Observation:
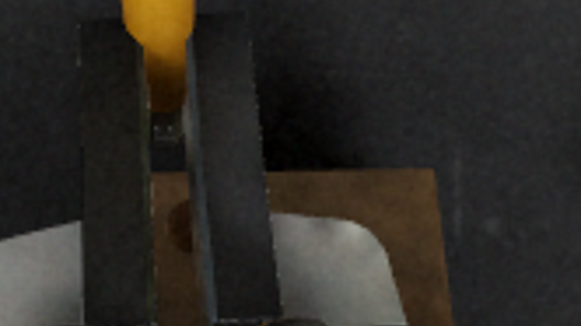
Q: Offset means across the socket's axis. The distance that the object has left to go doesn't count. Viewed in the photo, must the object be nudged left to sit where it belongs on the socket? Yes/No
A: No

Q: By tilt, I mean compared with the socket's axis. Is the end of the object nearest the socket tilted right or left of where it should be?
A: left

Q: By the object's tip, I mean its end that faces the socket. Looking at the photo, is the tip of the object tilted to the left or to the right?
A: To the left.

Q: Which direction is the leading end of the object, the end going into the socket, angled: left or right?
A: left

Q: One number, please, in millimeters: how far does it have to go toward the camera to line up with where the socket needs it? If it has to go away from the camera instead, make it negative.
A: -2 mm

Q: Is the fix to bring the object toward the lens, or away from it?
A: Away from the lens, 2 mm.
